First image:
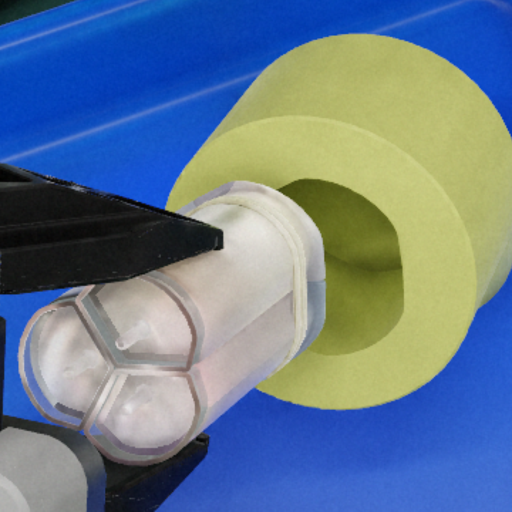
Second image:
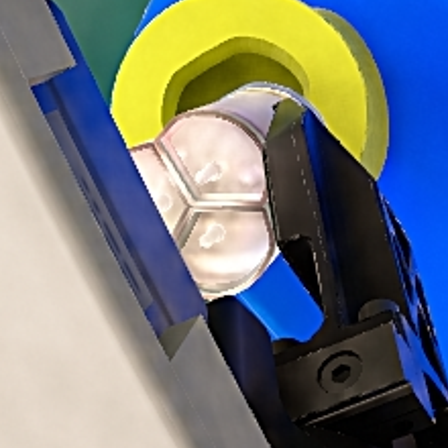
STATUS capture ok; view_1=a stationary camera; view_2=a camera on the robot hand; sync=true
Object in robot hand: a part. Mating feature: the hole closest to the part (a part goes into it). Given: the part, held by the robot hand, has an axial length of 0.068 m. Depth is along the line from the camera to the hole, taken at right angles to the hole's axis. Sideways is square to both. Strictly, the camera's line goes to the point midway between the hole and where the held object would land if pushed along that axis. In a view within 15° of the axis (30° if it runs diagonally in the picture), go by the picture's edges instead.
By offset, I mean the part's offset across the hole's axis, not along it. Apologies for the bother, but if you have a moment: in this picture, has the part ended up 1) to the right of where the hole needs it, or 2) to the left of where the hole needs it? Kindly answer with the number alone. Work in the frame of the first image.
2
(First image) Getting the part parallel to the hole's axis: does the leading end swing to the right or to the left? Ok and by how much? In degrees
left, 8 degrees
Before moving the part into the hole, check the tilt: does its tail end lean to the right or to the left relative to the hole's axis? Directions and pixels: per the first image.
left
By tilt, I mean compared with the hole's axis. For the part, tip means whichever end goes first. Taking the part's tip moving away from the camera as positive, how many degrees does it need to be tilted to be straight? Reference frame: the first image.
-10°
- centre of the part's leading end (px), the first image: (240,275)
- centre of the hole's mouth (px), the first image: (315,268)
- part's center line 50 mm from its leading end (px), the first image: (145,346)
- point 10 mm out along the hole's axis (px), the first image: (301,291)
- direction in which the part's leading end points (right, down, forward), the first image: [0.26, -0.20, 0.95]
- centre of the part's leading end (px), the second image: (257,161)
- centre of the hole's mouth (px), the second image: (239,113)
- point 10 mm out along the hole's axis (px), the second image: (238,111)
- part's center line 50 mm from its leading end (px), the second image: (209,194)
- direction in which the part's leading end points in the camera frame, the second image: [0.16, -0.15, 0.98]
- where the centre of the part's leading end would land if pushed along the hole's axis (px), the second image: (258,161)
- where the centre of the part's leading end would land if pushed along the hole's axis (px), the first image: (253,256)
